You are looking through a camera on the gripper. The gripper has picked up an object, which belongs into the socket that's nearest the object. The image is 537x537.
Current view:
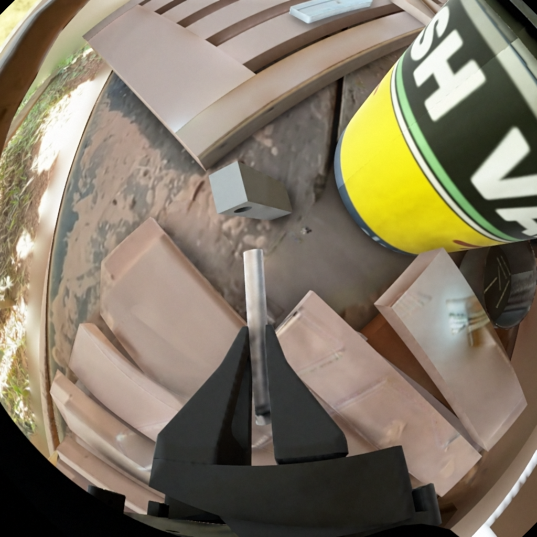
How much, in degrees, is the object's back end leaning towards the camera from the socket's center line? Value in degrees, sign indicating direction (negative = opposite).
+11
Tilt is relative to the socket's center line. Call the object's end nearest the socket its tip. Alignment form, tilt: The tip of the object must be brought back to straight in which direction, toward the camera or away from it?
The tip must be brought back 11° toward the camera.
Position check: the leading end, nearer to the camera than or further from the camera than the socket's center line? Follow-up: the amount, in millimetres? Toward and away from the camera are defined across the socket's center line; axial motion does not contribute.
Hard to tell from this view: somewhere between 25 mm nearer and 14 mm nearer. I'd look again from closer, or from another side.
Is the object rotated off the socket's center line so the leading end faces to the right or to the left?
Right
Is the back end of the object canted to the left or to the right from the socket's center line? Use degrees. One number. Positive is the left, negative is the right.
+10
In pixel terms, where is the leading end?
x=253, y=250
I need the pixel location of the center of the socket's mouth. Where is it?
x=242, y=209
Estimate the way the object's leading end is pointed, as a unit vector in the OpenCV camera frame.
[-0.07, -0.98, 0.20]
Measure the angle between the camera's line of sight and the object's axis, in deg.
74
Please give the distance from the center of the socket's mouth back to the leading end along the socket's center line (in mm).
28
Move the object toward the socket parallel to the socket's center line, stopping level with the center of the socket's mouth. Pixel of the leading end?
x=240, y=201
